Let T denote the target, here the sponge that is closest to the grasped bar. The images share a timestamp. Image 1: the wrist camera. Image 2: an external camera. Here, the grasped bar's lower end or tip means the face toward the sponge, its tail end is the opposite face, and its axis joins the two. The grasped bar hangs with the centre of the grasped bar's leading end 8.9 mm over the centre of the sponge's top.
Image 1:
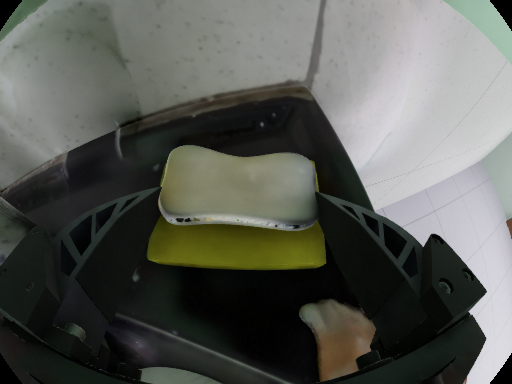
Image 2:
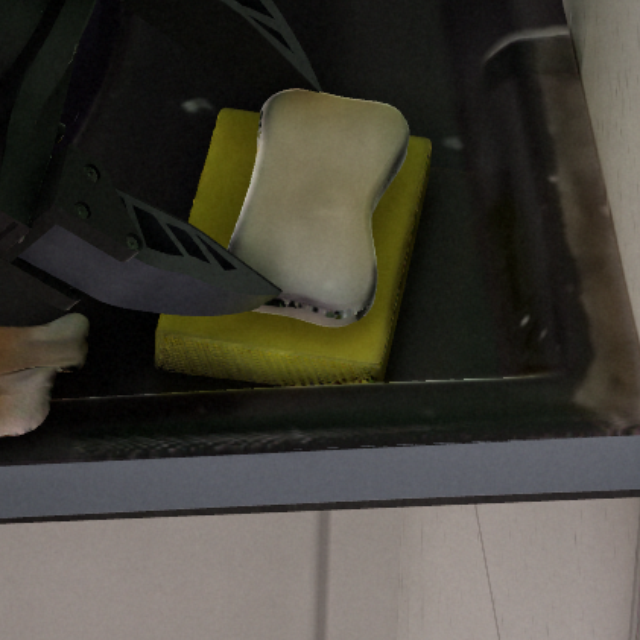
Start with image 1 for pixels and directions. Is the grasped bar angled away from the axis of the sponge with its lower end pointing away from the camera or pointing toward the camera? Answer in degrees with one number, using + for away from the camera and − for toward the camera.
-3.3
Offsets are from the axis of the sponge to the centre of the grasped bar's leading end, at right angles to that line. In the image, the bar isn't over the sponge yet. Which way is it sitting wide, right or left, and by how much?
Right, 5.3 mm
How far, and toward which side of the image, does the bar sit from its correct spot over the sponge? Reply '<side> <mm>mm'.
right 5.3mm
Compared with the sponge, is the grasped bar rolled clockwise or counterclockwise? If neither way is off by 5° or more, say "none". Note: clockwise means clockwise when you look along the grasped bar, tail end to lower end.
none
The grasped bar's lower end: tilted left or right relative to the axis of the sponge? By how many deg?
Left, 6.4°
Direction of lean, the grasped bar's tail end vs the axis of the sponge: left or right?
Right
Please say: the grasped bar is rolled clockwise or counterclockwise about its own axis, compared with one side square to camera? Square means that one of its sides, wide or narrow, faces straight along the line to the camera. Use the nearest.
Counterclockwise
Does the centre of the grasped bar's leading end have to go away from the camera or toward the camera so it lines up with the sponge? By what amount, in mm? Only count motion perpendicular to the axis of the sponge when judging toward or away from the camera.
Toward, 4.8 mm
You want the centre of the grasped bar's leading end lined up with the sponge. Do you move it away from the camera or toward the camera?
Toward
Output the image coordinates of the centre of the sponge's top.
(234, 207)
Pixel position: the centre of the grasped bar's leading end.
(241, 192)
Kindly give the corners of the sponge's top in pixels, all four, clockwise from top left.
(163, 159), (314, 159), (327, 265), (145, 260)
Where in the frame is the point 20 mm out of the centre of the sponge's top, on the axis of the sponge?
(231, 193)
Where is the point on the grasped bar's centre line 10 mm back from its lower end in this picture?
(242, 183)
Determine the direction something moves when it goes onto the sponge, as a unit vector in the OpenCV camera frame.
[-0.01, 0.43, 0.90]
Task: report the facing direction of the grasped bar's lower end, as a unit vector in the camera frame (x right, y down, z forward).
[-0.11, 0.50, 0.86]
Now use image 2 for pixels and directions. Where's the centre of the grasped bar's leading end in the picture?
(314, 222)
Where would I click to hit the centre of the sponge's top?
(298, 231)
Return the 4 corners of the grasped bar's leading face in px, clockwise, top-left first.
(268, 112), (405, 138), (361, 335), (220, 309)
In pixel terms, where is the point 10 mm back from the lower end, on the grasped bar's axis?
(316, 202)
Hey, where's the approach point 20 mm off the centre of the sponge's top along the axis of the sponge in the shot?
(299, 184)
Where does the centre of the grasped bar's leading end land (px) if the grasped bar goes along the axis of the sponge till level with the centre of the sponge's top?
(313, 243)
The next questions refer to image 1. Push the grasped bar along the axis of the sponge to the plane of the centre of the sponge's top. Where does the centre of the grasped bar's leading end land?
(242, 198)
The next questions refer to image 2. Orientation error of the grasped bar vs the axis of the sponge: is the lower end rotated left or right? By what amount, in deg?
Left, 3.4°
